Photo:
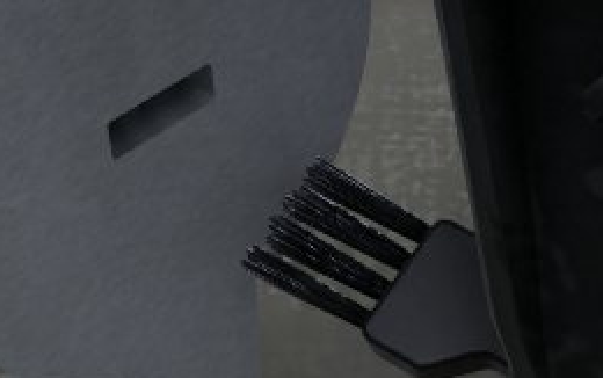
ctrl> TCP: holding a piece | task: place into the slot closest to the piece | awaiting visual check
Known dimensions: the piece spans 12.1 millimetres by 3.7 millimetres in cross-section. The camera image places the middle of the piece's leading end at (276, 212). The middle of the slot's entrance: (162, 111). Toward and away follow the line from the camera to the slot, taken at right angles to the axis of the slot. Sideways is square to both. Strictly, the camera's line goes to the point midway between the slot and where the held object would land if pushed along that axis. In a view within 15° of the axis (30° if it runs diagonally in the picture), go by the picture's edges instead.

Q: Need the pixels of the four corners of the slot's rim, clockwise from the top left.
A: (106, 123), (210, 60), (215, 98), (113, 162)

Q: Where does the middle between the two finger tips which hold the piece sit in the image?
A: (525, 302)

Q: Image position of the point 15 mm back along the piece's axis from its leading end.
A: (424, 293)

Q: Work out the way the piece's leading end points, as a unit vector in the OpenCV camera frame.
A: [-0.70, -0.37, 0.61]

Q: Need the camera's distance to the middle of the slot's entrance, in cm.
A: 14.5 cm

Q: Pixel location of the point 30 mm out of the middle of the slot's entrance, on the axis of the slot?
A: (410, 252)

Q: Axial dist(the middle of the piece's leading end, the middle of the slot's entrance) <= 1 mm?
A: no

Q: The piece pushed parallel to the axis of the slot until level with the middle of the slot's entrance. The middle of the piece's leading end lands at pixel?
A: (151, 137)

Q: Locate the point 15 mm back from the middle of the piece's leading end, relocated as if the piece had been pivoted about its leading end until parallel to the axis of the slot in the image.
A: (411, 292)

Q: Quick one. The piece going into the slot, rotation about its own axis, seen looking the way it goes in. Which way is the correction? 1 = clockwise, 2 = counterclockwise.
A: 1

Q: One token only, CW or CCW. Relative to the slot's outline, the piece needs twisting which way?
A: CW

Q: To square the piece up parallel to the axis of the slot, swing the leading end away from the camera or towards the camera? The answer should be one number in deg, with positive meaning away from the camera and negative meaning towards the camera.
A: 8

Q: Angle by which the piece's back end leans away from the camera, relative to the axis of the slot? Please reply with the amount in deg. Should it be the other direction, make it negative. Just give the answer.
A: 8

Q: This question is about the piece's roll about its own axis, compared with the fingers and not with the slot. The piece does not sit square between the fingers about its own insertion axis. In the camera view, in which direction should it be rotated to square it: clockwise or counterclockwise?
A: Clockwise

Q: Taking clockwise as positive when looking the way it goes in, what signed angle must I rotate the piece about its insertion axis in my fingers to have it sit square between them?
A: 26°
